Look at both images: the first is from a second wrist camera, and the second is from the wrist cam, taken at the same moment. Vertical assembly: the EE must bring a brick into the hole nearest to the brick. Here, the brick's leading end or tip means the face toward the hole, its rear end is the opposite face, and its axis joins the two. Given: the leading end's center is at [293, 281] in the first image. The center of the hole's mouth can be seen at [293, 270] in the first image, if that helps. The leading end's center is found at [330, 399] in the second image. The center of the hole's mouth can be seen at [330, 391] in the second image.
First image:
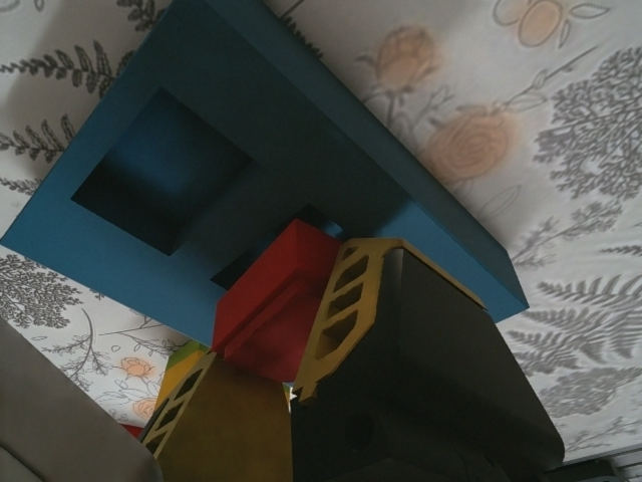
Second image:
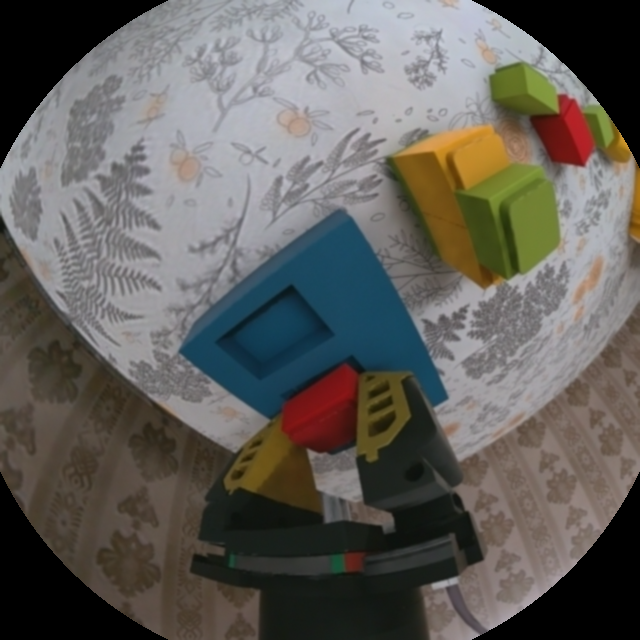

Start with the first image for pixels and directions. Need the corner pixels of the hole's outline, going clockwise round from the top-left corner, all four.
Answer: [209, 279], [309, 202], [381, 259], [281, 321]

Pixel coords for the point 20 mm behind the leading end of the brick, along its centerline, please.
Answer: [294, 332]

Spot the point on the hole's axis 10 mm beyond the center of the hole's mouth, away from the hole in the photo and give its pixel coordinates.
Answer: [291, 292]

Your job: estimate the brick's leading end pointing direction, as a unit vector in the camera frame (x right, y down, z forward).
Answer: [-0.07, -0.70, 0.71]

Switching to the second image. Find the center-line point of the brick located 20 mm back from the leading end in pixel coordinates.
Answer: [332, 427]

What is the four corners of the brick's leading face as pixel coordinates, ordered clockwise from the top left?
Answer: [282, 404], [345, 363], [379, 391], [319, 425]

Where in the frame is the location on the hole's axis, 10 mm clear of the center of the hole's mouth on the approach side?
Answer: [332, 404]

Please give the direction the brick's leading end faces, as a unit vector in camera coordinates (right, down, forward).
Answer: [-0.02, -0.52, 0.85]

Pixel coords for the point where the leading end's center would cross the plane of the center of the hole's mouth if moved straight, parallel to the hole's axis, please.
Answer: [329, 392]

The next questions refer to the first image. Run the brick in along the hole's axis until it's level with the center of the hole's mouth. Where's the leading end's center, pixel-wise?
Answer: [294, 269]

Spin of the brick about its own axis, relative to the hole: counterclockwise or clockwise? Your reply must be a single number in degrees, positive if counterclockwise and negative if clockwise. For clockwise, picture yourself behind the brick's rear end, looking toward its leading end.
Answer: 8

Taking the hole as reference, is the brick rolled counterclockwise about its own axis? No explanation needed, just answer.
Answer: Yes

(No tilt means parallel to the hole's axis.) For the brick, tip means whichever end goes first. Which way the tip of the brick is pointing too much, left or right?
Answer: It points too much to the left.

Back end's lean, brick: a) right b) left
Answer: a

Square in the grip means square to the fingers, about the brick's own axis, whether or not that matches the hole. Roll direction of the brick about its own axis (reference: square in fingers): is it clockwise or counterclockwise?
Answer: Counterclockwise

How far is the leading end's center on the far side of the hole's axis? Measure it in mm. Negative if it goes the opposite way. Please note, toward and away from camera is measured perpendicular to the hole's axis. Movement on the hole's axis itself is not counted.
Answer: -0.3

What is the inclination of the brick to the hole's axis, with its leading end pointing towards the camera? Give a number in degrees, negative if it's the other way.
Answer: 0

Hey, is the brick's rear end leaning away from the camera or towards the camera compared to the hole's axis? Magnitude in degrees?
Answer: 0°
